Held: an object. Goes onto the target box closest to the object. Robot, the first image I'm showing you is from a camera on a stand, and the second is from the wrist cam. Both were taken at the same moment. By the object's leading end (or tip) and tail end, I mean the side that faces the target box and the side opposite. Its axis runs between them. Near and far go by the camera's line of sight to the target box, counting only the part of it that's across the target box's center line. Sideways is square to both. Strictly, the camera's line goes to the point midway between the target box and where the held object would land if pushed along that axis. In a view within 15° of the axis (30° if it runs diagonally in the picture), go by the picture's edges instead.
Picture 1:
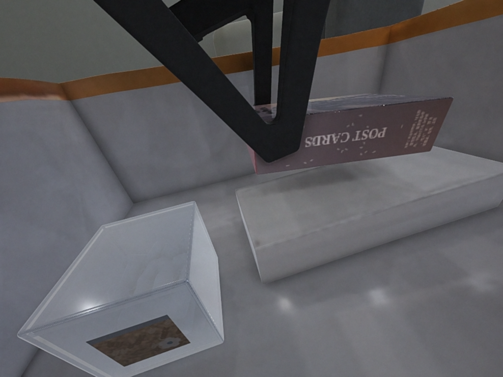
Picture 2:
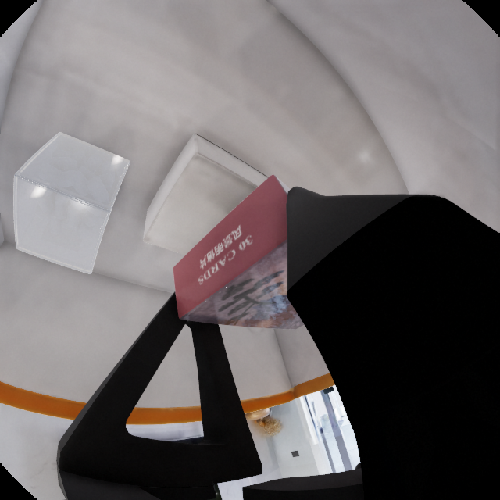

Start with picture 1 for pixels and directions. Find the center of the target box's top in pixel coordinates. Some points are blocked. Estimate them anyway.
(359, 178)

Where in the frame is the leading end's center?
(319, 146)

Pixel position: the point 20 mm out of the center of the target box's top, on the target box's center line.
(364, 146)

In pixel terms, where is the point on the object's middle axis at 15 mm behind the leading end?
(322, 119)

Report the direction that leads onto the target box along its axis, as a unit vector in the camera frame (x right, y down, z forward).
[0.17, 0.85, 0.50]

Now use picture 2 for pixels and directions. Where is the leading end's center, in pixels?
(280, 258)

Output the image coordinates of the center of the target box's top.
(278, 250)

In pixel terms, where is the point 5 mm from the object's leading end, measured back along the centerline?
(283, 267)

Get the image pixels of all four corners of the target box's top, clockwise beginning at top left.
(196, 150), (360, 256), (310, 293), (140, 242)

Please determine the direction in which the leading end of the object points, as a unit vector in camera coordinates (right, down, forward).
[-0.27, -0.77, 0.58]

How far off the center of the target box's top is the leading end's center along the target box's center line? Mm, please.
21.7 mm

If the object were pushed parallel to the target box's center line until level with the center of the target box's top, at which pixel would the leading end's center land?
(267, 227)

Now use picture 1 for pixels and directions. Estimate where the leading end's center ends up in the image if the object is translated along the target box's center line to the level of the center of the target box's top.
(318, 179)

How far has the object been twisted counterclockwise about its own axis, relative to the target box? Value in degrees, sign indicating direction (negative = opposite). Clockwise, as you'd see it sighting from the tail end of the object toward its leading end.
-7

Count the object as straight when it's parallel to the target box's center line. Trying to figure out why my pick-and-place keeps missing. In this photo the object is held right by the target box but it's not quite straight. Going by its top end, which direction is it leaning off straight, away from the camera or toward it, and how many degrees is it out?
Away from the camera, 2°

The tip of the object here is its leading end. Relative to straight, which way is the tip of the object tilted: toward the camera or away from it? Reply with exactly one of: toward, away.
toward

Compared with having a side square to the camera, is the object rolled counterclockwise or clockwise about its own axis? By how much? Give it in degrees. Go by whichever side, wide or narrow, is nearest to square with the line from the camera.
27 degrees counterclockwise
